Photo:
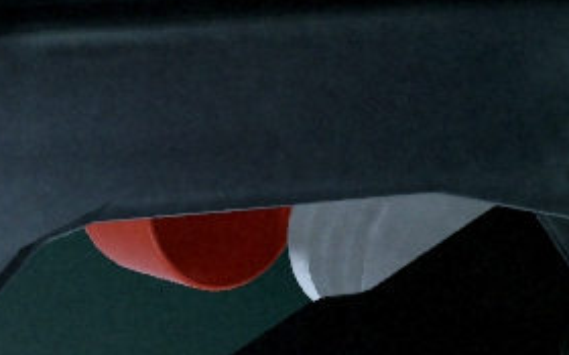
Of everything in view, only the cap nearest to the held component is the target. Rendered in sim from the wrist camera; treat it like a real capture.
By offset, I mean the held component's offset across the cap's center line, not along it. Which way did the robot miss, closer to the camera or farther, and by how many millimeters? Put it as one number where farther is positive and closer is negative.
+9 mm
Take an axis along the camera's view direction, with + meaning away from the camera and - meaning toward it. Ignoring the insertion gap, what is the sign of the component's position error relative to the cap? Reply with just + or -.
+
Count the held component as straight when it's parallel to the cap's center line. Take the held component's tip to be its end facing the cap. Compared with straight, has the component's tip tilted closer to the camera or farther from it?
Farther from the camera.
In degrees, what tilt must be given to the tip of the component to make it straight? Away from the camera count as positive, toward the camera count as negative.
-4°
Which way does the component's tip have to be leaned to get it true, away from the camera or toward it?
Toward
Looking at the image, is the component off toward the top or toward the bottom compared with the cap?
It's off toward the bottom of the image.
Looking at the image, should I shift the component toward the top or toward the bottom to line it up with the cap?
Shift it toward the top of the image.
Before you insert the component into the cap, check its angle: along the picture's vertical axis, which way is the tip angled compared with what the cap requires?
Up
